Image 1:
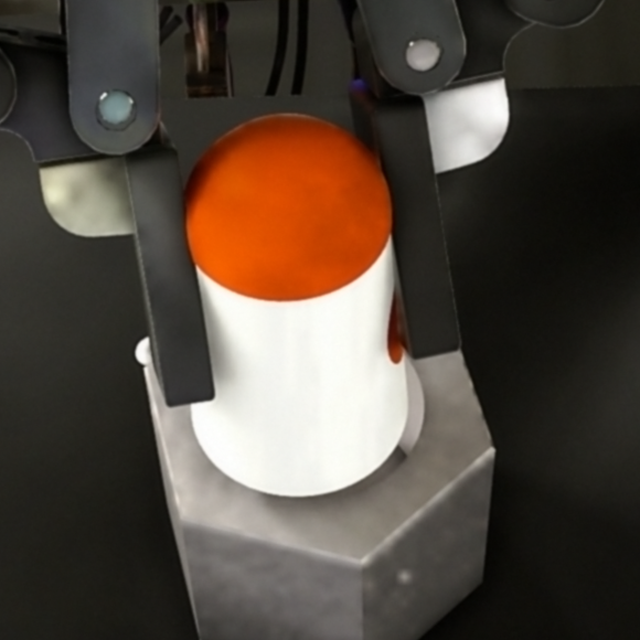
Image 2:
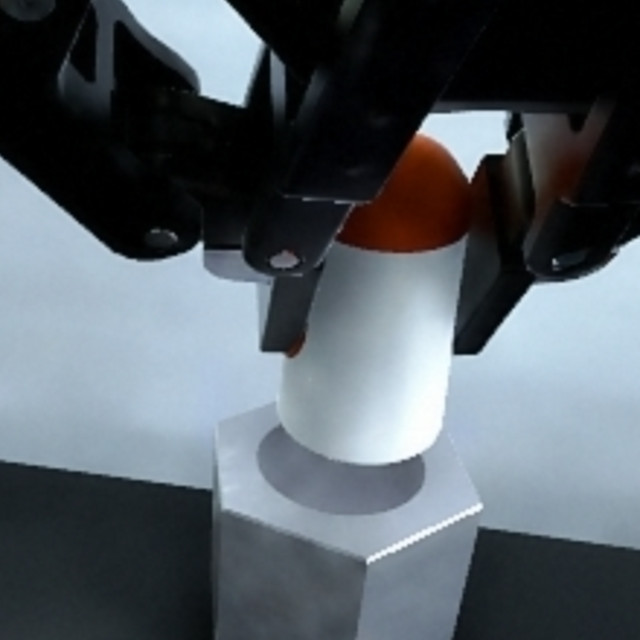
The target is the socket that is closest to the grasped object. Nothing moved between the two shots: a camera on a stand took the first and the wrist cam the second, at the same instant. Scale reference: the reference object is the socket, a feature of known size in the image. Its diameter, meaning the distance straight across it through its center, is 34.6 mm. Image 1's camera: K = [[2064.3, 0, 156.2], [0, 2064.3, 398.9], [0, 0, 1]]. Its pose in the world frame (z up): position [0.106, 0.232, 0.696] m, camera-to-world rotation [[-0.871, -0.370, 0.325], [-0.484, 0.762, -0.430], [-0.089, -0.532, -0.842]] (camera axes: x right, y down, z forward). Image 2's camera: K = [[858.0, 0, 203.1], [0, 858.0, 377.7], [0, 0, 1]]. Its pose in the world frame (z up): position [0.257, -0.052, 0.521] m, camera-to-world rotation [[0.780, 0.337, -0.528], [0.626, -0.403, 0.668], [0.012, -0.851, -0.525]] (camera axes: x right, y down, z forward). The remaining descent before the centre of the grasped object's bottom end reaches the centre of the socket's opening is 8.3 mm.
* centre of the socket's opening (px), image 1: [315, 405]
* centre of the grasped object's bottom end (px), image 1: [299, 409]
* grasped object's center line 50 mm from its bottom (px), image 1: [285, 194]
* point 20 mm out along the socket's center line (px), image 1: [312, 336]
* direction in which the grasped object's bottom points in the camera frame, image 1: [0.10, 0.59, 0.80]
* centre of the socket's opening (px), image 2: [340, 460]
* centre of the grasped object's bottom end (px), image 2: [357, 413]
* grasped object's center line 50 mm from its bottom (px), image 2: [389, 185]
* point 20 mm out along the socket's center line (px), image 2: [350, 378]
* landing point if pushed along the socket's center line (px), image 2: [353, 445]
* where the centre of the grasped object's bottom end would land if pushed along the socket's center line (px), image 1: [301, 437]

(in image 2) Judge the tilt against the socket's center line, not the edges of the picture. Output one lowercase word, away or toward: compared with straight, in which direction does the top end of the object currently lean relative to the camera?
toward

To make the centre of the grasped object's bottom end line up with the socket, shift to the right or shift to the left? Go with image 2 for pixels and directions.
left

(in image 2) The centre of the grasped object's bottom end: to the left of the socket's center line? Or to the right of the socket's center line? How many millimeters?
right, 2 mm

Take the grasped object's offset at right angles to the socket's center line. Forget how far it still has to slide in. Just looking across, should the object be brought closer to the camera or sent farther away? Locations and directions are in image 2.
closer

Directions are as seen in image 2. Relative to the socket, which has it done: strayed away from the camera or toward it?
away

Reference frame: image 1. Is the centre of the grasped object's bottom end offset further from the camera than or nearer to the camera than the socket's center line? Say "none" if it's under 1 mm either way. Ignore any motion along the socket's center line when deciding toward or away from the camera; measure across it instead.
nearer
